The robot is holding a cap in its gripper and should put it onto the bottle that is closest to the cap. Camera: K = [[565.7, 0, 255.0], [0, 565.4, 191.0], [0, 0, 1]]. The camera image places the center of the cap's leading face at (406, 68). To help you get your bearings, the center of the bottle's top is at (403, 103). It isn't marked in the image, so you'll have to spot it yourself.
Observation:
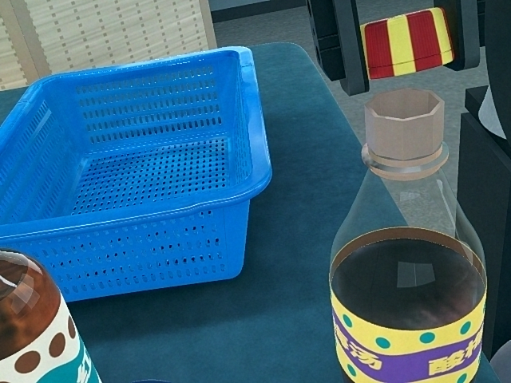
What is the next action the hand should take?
Tilt the cap's rear end 8.4° to the right and 16.5° nearer to the camera, pivoting on its lower end. Move the cap 1 mm to the left and 11 mm nearer to the camera. Then guide it straight on.
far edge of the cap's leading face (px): (408, 64)
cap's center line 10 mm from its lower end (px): (402, 39)
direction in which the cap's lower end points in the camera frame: [0.23, 0.94, 0.25]
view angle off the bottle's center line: 64.4°
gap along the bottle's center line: 8 mm
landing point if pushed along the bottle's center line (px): (406, 89)
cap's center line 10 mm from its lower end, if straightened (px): (406, 41)
